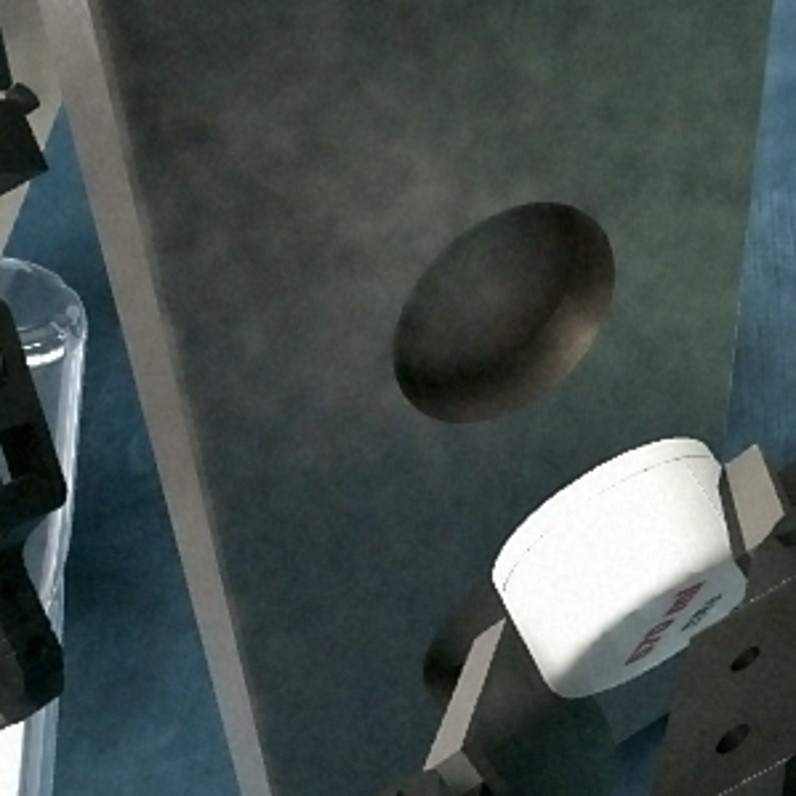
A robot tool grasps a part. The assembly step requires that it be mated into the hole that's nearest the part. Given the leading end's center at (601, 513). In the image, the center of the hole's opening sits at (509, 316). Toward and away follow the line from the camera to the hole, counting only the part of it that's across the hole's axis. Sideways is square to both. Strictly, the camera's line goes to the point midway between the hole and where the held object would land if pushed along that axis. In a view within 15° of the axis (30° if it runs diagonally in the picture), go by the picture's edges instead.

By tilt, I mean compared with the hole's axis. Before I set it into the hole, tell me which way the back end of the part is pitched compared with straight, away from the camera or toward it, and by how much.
Away from the camera by 13.2°
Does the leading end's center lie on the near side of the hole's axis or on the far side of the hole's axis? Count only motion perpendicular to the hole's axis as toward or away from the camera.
Far side
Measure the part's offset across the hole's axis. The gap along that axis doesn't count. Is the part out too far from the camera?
Yes
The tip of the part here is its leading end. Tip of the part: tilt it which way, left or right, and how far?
10.0° to the left
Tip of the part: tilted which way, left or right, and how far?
10.0° to the right
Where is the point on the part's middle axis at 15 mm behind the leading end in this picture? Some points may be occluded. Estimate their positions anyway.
(662, 612)
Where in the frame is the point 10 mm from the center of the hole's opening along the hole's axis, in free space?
(546, 354)
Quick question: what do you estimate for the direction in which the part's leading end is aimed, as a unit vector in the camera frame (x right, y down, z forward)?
[-0.51, -0.69, 0.51]
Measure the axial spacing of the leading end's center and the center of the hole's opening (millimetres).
29.1 mm
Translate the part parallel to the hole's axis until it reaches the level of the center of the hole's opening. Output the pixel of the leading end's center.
(491, 389)
